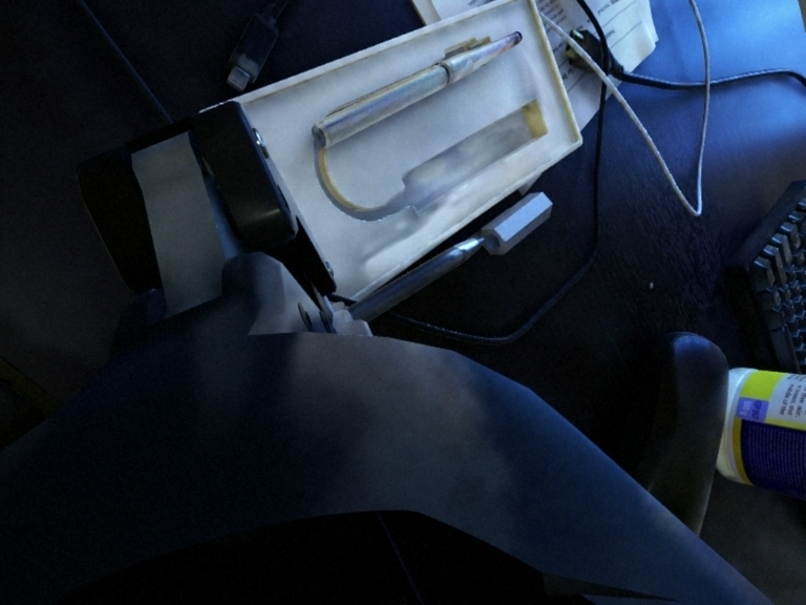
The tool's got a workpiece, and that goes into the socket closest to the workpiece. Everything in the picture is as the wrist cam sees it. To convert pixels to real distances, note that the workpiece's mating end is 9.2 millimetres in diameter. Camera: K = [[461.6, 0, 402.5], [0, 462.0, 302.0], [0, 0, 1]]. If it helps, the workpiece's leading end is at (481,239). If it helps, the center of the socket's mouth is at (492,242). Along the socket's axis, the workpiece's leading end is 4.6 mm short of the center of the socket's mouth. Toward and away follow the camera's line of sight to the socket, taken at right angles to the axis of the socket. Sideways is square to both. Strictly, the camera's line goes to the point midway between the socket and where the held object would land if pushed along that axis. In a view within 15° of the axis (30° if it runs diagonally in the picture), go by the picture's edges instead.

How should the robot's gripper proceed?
Swing the workpiece's rear end 4 degrees toward the bottom of the picture and 9 degrees further from the camera, pivoting on its leading end. Shift the workpiece 4.4 mm toward the bottom of the picture. Then guide it straight in.
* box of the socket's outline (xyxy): [484, 233, 500, 250]
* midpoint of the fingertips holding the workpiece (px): (326,335)
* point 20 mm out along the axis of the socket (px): (468,261)
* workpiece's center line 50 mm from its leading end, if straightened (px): (415,291)
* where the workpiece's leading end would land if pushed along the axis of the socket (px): (487,235)
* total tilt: 10 degrees
